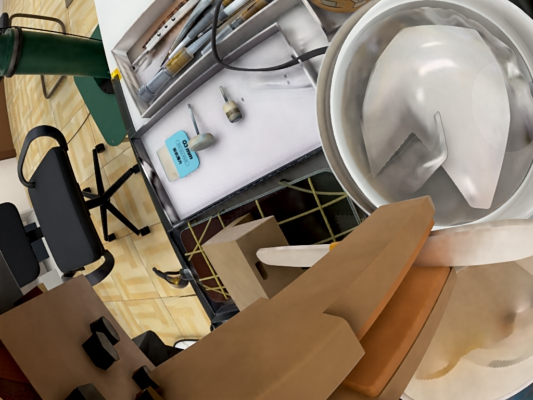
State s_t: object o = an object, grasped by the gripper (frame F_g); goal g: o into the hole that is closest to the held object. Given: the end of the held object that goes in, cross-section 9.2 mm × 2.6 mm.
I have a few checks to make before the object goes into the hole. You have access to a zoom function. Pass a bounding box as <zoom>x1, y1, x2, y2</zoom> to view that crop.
<zoom>210, 210, 310, 310</zoom>
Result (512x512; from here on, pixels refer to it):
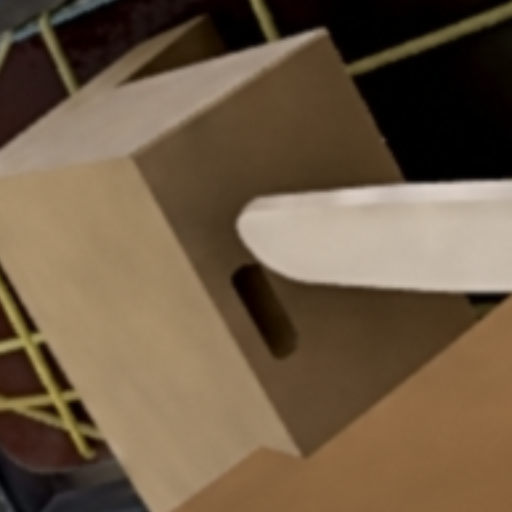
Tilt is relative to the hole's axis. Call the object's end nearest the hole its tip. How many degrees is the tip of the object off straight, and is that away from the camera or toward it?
3°, away from the camera
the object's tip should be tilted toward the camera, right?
yes
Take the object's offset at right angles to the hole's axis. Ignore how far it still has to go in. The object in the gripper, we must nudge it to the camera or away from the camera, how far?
Away from the camera, 5.1 mm.
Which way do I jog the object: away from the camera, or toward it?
away
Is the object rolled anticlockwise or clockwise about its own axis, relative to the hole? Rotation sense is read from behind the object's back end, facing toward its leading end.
anticlockwise
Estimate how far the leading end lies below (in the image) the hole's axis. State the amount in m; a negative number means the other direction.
-0.0067
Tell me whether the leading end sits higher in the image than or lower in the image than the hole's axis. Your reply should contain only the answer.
higher
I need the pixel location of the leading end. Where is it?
[255, 238]
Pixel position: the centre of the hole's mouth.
[266, 310]
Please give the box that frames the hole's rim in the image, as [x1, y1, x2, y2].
[231, 262, 298, 359]
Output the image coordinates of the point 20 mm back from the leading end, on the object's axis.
[372, 237]
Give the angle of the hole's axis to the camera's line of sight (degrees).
30
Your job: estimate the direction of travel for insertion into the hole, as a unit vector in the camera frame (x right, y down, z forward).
[-0.52, 0.20, 0.83]
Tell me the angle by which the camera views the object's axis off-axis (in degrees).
27
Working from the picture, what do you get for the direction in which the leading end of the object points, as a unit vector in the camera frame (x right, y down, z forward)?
[-0.47, 0.19, 0.86]
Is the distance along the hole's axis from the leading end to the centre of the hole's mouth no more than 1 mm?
no
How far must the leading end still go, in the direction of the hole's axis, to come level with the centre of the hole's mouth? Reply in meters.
0.0069 m
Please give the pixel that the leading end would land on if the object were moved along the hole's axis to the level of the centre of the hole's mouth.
[218, 240]
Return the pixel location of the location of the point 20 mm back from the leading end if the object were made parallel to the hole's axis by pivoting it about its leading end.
[384, 232]
